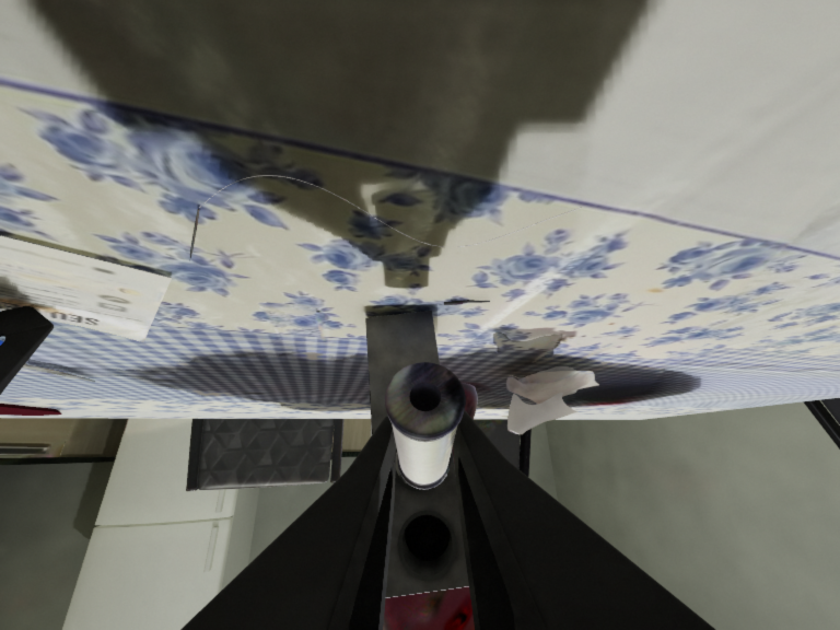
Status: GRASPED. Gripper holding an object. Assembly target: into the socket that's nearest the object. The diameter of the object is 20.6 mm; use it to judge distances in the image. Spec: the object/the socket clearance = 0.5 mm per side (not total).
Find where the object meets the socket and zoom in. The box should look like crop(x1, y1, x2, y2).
crop(320, 380, 550, 610)
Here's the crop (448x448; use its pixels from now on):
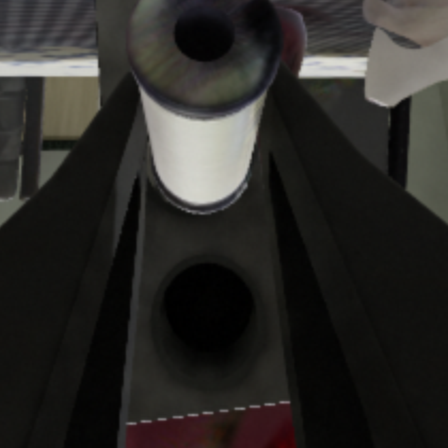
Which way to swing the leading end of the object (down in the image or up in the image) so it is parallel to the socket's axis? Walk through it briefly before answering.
Leading end at [201, 157]
50 mm back along its center line: [203, 60]
If it were straight, that would be at [196, 167]
The difference has a component of 107.3 px up in the image
At about 7.8 px/mm, that's 107.3 / 7.8 = 13.8 mm
Its back end leans asin(13.8 / 50) = 16° that way, so its leading end points down in the image
Answer: Up
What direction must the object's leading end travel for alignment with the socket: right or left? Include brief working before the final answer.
Leading end at [201, 157], socket at [190, 158]
Gap along the axis ≈ 24.0 mm
Pushed straight in, it lands at [203, 155]
Its miss has a component of 12.6 px right
Scale that way ≈ 4.19 px/mm
Offset = 12.6 / 4.19 = 3.0 mm
Answer: Left
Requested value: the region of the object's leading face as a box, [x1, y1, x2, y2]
[151, 106, 252, 214]
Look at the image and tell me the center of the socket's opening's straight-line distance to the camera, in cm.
16.5 cm
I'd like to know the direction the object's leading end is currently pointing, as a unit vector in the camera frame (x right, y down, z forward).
[0.00, 0.63, 0.78]
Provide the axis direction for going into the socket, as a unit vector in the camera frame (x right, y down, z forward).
[0.03, 0.39, 0.92]
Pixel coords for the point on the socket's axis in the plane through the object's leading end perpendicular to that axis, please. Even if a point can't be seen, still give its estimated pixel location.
[187, 161]
